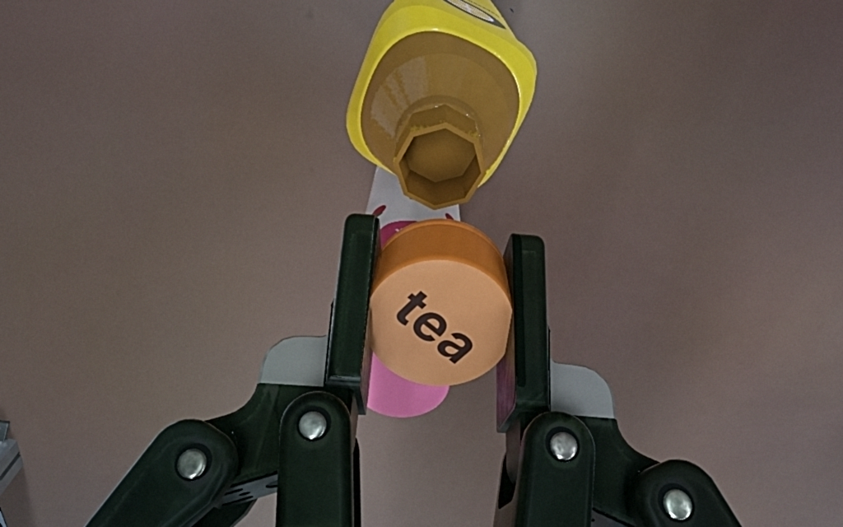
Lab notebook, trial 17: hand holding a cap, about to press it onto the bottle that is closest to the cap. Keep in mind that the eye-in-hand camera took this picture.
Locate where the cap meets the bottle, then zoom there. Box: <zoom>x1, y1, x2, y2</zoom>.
<zoom>290, 100, 630, 440</zoom>
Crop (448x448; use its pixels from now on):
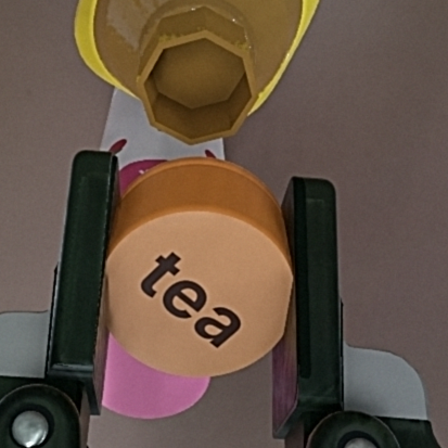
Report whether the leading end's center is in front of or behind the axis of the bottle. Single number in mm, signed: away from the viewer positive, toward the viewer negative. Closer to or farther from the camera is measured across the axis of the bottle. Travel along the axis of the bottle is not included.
13
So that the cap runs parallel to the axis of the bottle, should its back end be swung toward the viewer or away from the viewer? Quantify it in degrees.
away, 5°
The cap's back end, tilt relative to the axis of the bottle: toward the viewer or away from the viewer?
toward
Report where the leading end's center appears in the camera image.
[197, 235]
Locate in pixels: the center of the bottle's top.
[197, 90]
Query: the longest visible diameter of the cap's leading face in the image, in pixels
175 px
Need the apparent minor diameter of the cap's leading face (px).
154 px
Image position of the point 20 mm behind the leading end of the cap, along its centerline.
[196, 296]
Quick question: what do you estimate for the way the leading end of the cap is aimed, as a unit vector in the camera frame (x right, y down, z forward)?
[0.04, -0.45, 0.89]
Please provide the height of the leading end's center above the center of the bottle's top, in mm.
35 mm
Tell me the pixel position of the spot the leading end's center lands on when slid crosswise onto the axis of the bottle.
[198, 171]
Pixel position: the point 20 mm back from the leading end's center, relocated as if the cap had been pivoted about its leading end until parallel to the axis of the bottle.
[198, 306]
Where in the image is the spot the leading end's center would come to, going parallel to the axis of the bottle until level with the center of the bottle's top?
[196, 146]
